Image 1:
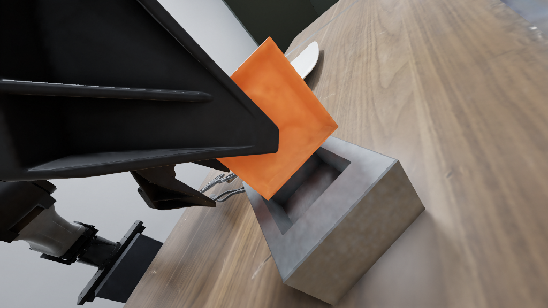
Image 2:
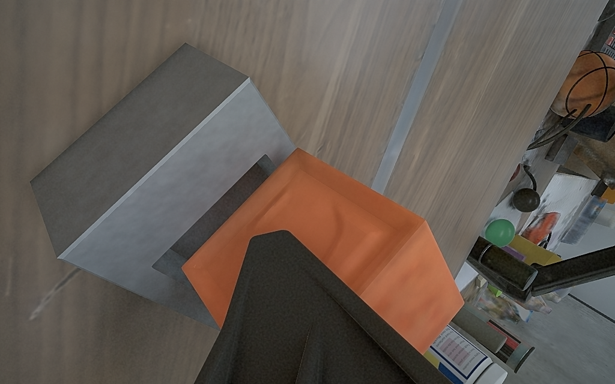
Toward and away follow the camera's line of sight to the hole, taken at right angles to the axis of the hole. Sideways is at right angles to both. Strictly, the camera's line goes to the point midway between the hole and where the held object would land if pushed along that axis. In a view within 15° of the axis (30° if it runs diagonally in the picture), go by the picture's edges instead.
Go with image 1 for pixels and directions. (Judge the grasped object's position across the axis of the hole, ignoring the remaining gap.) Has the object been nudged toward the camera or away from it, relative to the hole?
Away from it

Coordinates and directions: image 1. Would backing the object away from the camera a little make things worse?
Yes

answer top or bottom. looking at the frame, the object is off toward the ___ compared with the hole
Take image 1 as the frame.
top

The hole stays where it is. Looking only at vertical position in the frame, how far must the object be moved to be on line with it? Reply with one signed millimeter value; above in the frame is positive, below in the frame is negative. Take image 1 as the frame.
-8.3 mm

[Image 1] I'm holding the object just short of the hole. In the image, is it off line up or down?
up

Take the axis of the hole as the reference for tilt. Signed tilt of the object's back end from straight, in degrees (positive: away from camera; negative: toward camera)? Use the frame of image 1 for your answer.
+6°

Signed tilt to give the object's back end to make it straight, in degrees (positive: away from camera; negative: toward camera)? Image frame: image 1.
-6°
